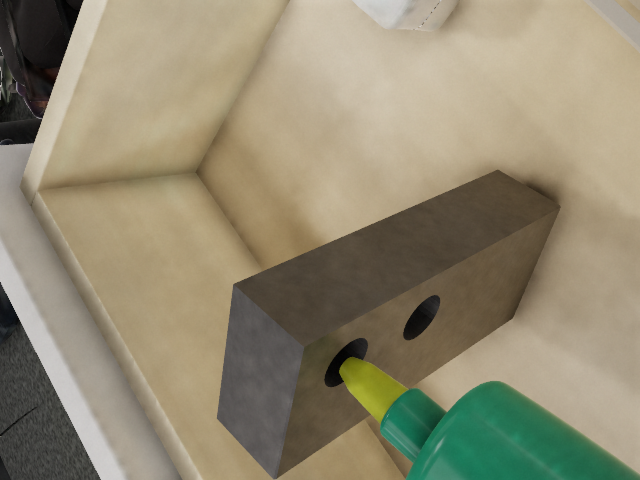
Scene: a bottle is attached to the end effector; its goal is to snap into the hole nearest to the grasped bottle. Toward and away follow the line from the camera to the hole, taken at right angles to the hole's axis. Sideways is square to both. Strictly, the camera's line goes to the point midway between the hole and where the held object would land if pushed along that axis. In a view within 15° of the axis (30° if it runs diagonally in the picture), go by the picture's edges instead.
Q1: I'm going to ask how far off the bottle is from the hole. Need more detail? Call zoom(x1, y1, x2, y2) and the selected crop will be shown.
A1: zoom(240, 220, 500, 480)
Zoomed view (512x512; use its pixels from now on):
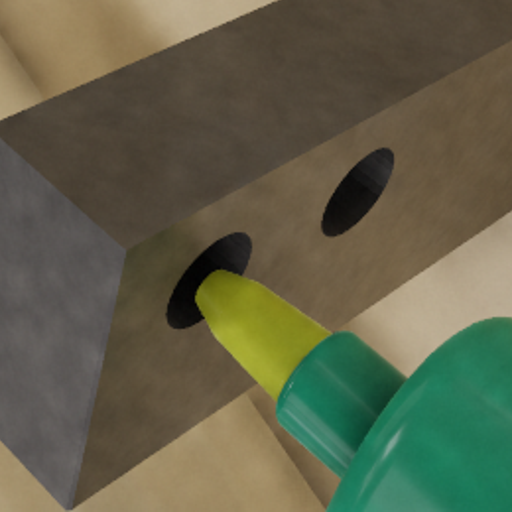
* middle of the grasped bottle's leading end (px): (208, 285)
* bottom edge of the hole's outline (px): (170, 327)
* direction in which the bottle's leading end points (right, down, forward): [-0.69, -0.53, 0.49]
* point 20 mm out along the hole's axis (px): (327, 383)
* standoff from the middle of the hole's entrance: 2 mm
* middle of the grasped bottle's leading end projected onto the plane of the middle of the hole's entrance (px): (194, 272)
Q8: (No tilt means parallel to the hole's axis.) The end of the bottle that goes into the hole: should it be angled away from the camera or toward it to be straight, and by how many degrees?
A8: Away from the camera, 3°
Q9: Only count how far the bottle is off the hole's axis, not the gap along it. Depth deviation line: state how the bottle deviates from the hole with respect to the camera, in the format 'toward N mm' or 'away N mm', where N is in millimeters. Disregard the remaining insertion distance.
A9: toward 5 mm
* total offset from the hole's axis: 5 mm
